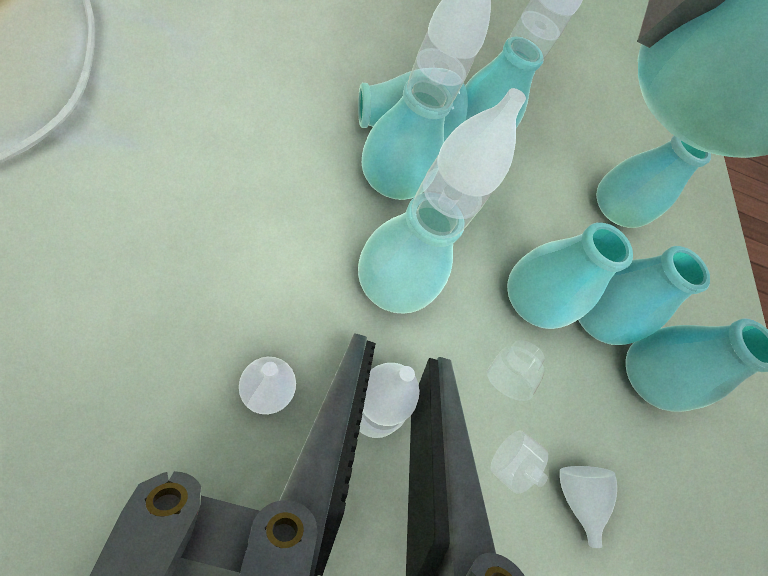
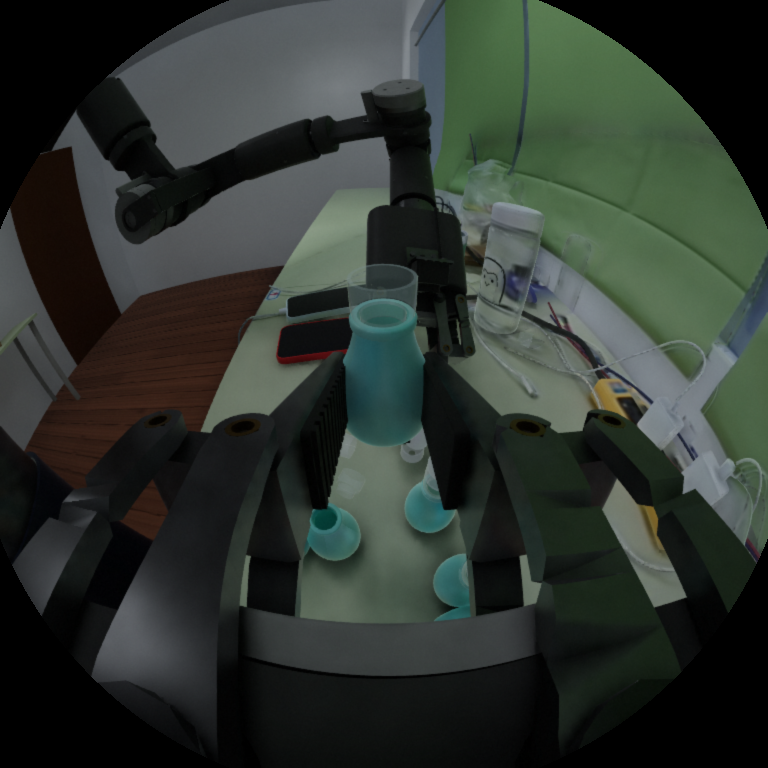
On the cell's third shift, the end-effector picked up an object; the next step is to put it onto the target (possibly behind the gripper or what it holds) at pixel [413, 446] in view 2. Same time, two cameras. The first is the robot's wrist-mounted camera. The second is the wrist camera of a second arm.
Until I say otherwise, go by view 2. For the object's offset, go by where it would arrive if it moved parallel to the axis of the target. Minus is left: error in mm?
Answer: 2.1 mm

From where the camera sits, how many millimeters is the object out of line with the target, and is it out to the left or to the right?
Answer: 2.1 mm, to the right
